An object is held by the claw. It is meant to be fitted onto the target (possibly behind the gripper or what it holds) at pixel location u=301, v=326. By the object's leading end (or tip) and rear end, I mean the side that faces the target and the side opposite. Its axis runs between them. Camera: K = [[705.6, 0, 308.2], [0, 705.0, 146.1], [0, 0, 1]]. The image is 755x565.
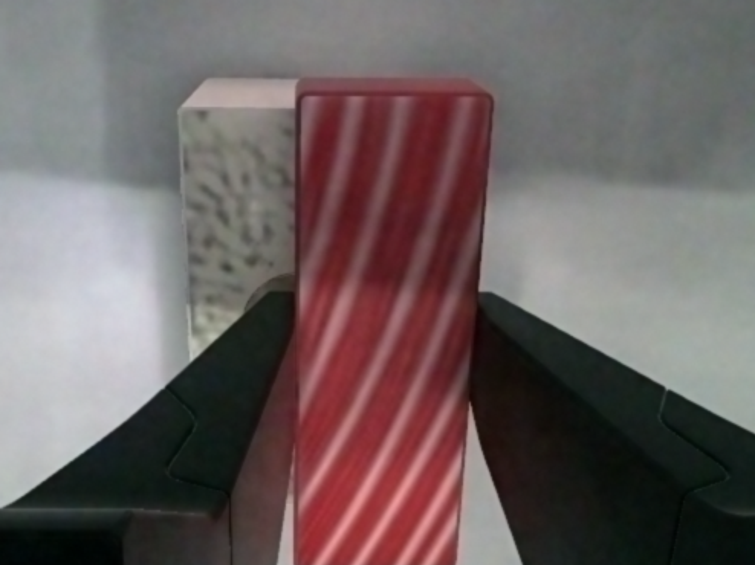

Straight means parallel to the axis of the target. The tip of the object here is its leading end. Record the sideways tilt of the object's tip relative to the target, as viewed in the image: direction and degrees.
Left, 3°
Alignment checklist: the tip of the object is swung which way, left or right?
left
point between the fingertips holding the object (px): [367, 325]
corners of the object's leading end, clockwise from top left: [295, 75], [474, 76], [442, 518], [293, 519]
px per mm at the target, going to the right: 6.4
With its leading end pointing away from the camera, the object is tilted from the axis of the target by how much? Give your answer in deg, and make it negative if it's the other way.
0
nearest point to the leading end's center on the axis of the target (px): [301, 332]
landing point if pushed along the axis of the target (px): [375, 313]
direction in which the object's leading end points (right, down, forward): [-0.02, -0.27, 0.96]
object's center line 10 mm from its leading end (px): [384, 354]
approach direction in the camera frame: [0.03, -0.28, 0.96]
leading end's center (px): [375, 318]
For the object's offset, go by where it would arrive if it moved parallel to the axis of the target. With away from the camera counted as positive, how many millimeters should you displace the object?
2.4 mm
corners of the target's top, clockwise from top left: [174, 105], [430, 109], [408, 513], [194, 507]
